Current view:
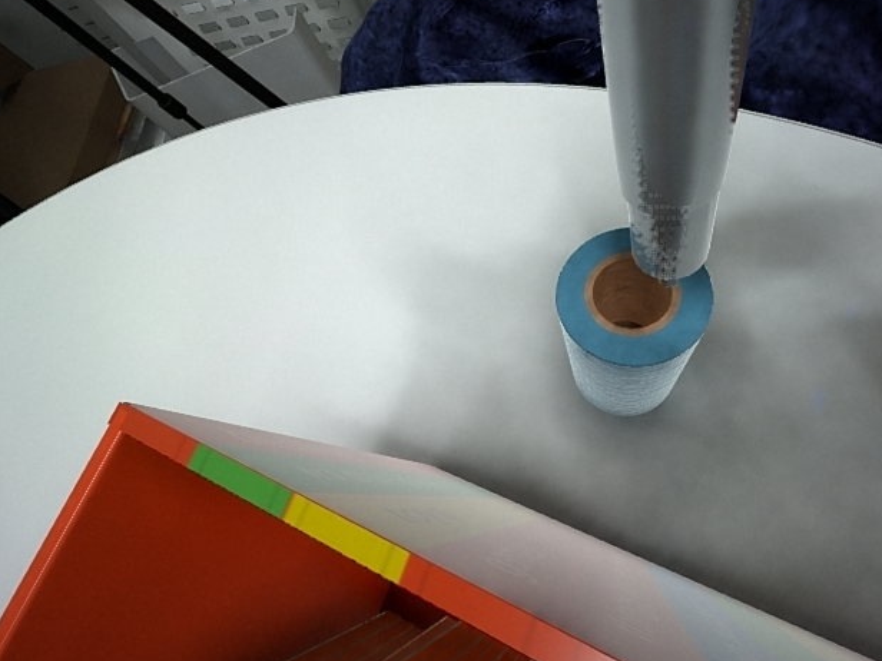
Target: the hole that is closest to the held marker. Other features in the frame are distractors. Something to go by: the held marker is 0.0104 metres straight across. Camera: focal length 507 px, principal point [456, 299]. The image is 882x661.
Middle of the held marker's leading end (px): [667, 282]
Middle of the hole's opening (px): [631, 292]
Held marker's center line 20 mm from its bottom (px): [669, 207]
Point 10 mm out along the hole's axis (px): [634, 266]
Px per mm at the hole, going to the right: 6.6
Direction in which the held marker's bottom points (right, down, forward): [0.34, 0.40, 0.85]
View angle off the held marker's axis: 25°
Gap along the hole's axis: 5.7 mm
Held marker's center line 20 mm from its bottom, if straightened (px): [687, 213]
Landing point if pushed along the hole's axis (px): [663, 296]
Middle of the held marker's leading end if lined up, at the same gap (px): [633, 278]
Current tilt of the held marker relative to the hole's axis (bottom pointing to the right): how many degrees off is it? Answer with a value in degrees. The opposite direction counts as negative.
5
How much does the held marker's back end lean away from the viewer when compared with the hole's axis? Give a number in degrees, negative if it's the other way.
1
